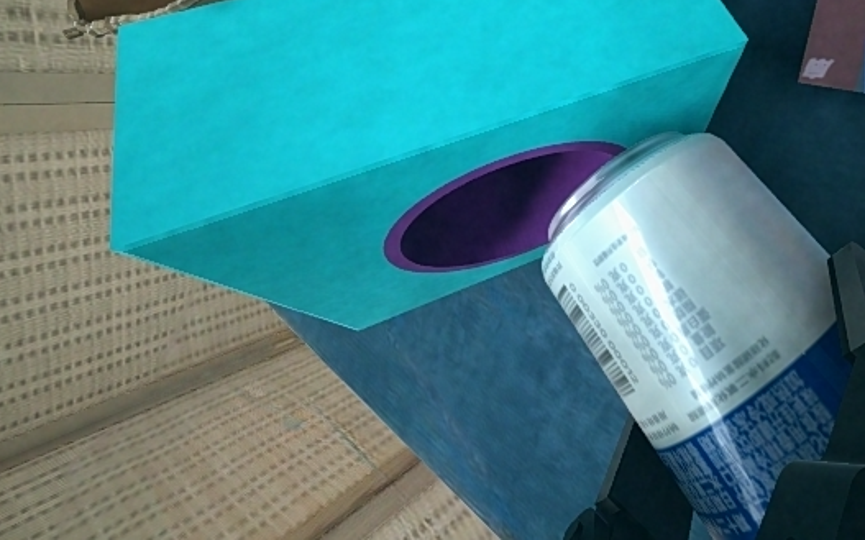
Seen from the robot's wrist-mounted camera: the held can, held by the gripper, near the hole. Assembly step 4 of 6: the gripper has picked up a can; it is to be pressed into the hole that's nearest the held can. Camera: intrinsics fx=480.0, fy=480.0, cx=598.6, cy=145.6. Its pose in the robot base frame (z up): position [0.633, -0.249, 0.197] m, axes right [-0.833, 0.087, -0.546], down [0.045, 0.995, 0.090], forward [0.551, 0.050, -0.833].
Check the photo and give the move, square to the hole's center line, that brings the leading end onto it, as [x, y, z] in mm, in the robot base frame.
[23.7, 11.3, 14.5]
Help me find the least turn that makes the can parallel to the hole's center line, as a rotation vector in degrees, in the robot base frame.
[7, 6, -8]
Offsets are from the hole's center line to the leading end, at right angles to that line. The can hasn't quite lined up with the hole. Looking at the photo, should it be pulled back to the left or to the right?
It should be pulled back to the left.
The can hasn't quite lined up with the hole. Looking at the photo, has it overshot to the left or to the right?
It has overshot to the right.
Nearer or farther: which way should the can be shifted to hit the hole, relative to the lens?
Farther
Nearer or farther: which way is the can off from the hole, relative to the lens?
Nearer
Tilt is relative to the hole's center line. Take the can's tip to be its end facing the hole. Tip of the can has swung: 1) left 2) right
1
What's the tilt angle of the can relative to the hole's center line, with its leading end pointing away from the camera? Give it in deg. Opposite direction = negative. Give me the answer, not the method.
-2
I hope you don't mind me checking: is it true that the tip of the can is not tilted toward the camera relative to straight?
No
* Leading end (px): (616, 187)
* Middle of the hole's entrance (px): (521, 215)
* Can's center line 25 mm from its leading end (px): (670, 255)
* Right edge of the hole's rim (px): (625, 170)
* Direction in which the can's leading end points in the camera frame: [-0.58, -0.73, 0.35]
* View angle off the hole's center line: 69°
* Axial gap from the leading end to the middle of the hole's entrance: 5.7 mm
